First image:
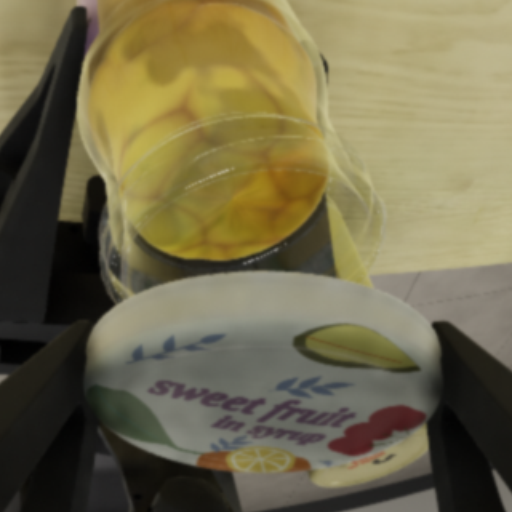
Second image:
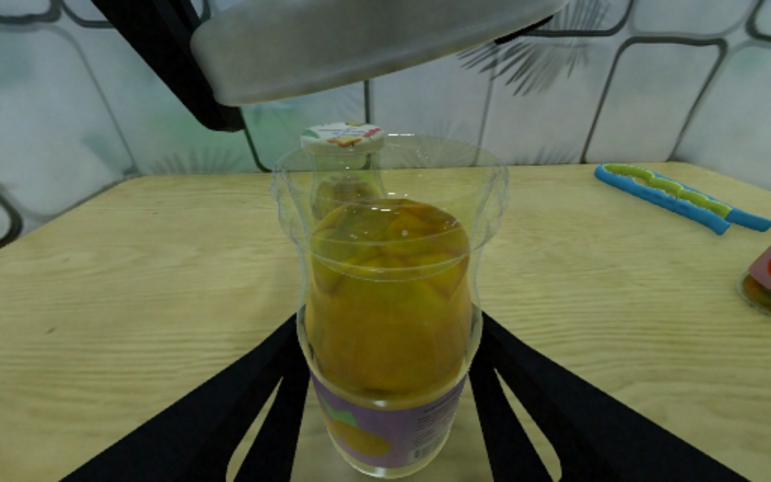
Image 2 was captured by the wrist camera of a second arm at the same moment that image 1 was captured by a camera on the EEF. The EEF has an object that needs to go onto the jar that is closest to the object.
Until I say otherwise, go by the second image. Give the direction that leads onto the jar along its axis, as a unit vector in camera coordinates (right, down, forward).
[0.00, 0.82, 0.58]
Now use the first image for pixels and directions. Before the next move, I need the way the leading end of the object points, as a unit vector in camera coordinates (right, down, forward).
[0.01, -0.62, 0.78]
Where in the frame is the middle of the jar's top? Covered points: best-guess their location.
[252, 270]
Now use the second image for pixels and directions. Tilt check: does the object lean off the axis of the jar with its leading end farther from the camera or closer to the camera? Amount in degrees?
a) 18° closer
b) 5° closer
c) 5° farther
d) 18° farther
c
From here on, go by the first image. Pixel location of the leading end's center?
[263, 372]
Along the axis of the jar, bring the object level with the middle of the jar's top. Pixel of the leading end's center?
[237, 278]
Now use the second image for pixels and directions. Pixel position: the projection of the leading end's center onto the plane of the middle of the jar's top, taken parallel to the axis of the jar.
[379, 159]
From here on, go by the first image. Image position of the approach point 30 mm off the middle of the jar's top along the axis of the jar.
[296, 411]
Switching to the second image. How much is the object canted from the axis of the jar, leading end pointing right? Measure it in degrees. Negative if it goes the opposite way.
13
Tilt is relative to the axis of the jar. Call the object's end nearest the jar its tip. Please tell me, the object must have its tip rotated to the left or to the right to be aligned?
To the left.
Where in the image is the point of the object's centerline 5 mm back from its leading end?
[371, 15]
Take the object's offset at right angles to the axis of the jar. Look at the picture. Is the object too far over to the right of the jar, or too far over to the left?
left
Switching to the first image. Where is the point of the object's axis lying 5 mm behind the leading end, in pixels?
[263, 398]
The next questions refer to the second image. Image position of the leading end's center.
[378, 49]
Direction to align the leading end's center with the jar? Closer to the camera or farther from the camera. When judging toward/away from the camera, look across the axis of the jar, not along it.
farther
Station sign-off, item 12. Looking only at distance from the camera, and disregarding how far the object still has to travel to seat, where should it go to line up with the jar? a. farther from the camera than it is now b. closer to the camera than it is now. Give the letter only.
a
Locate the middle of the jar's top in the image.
[390, 156]
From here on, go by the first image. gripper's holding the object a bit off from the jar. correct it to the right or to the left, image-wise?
to the right
